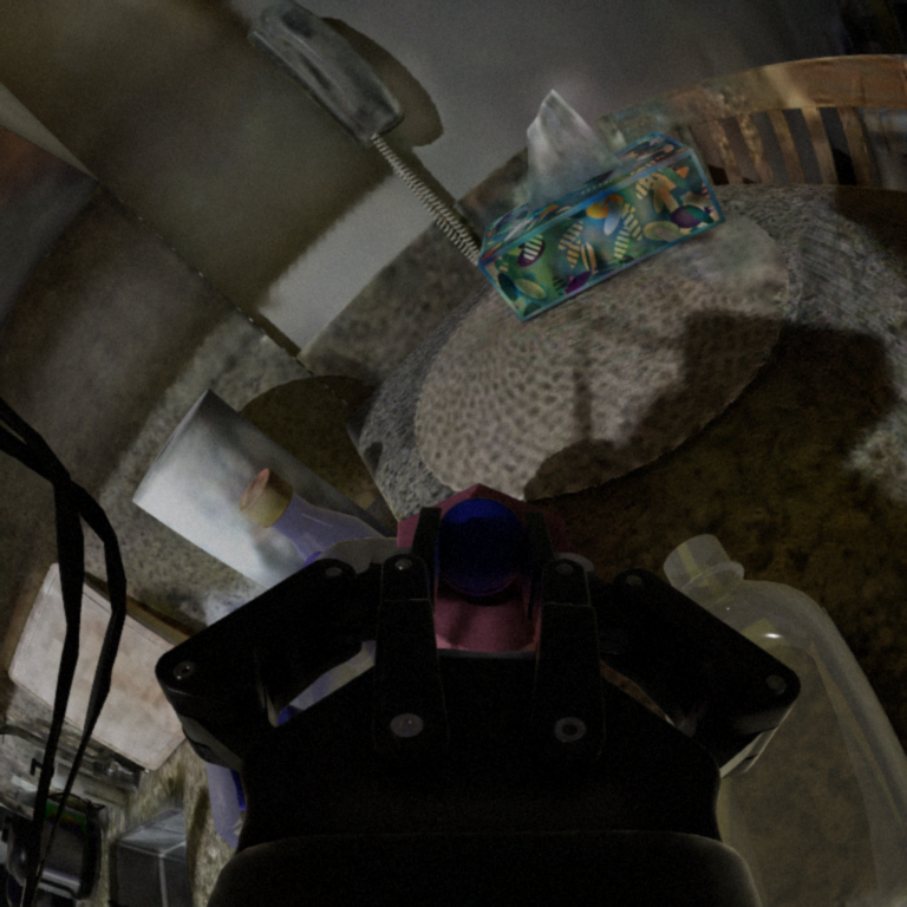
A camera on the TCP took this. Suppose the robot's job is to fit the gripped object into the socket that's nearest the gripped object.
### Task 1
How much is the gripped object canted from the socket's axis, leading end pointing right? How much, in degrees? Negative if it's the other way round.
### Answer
+1
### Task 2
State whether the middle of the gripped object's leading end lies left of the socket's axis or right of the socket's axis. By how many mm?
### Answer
4 mm left
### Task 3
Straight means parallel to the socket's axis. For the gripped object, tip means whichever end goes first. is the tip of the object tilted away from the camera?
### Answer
yes
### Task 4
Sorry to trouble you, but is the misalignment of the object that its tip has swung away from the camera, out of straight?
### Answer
Yes
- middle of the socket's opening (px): (487, 564)
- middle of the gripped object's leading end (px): (478, 557)
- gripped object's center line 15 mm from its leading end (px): (480, 538)
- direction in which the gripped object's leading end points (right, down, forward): [0.00, 0.64, 0.77]
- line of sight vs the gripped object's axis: 26 degrees
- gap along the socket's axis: 5 mm
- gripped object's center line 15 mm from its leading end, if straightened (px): (482, 536)
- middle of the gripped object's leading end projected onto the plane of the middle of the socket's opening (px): (477, 563)
